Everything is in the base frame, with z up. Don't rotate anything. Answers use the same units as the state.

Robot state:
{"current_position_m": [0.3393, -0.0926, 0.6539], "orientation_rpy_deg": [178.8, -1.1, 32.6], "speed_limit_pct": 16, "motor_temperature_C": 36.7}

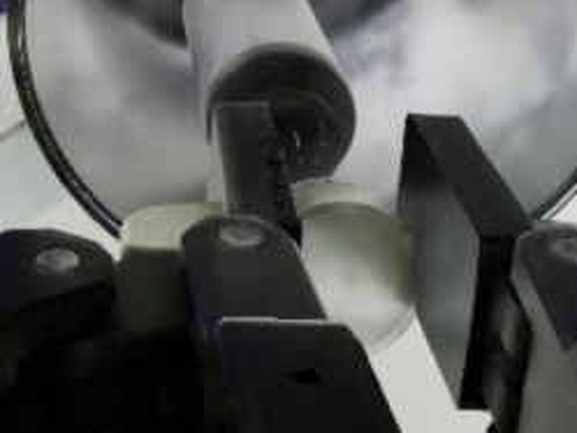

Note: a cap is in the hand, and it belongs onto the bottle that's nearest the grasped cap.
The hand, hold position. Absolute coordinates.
[0.3393, -0.0926, 0.6539]

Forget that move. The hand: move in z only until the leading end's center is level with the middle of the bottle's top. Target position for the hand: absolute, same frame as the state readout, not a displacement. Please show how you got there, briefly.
Now at [0.3393, -0.0926, 0.6539]
Move by [0.0000, 0.0000, -0.0223]
x: 0.3393 + 0.0000 = 0.3393
y: -0.0926 + 0.0000 = -0.0926
z: 0.6539 - 0.0223 = 0.6316
=> [0.3393, -0.0926, 0.6316]
